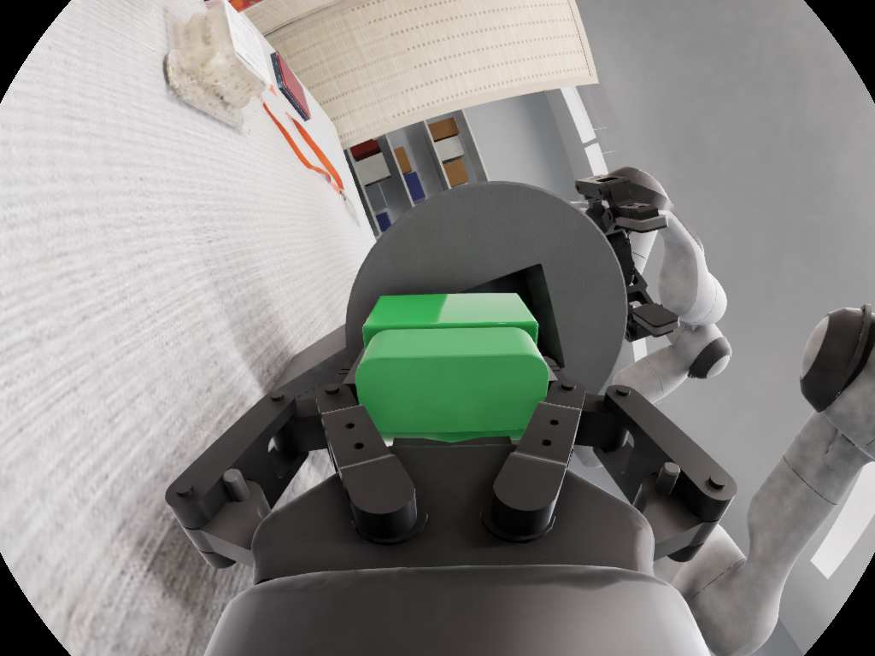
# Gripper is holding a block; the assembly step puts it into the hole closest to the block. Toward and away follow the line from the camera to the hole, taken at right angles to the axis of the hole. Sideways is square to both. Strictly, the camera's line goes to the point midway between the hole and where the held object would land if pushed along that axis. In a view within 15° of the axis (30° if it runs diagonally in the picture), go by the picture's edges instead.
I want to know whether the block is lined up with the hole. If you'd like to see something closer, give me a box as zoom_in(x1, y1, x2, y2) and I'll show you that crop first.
zoom_in(170, 130, 630, 590)
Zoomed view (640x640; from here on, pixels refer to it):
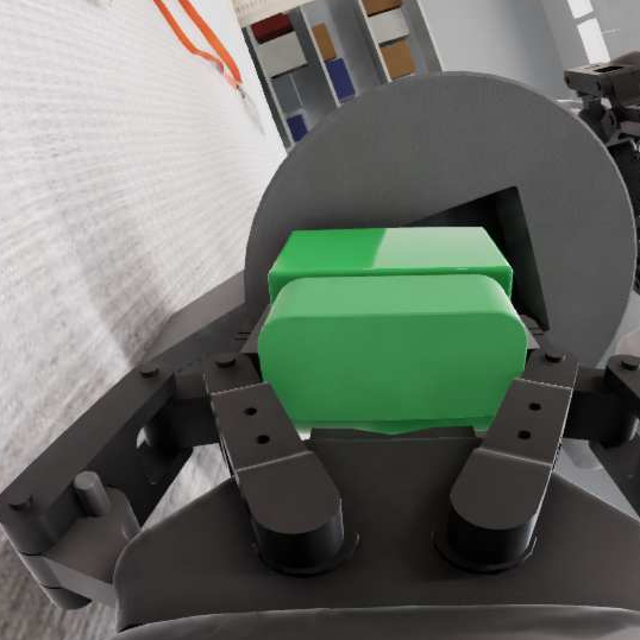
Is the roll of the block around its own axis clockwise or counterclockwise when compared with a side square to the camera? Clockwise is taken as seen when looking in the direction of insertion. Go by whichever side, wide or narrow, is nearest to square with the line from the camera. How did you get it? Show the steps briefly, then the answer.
Across its leading end, its midline runs from (299, 317) to (480, 314)
Square to the camera, that would run from (299, 319) to (480, 311)
So it's rolled about 2° clockwise
So: clockwise
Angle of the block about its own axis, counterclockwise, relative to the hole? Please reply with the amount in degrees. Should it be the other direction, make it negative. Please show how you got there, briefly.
Across its leading end, its midline runs from (299, 317) to (480, 314)
Matched to the hole, that would run from (306, 342) to (477, 288)
So it's rolled about 18° clockwise
So: -18
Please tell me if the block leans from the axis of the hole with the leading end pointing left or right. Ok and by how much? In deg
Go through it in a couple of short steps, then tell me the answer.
Leading end at (389, 316)
50 mm back along its center line: (393, 404)
If it were straight, that would be at (414, 397)
The difference has a component of 22.2 px left
At about 3.93 px/mm, that's 22.2 / 3.93 = 5.6 mm
Its back end leans asin(5.6 / 50) = 6° that way, so its leading end points right
So: right, 6°
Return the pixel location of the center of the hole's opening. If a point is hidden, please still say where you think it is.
(460, 291)
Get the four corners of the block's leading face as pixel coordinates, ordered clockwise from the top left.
(290, 230), (485, 226), (473, 388), (307, 391)
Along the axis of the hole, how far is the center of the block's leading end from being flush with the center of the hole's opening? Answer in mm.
15.2 mm
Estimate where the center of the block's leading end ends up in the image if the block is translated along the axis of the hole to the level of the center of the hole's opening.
(384, 299)
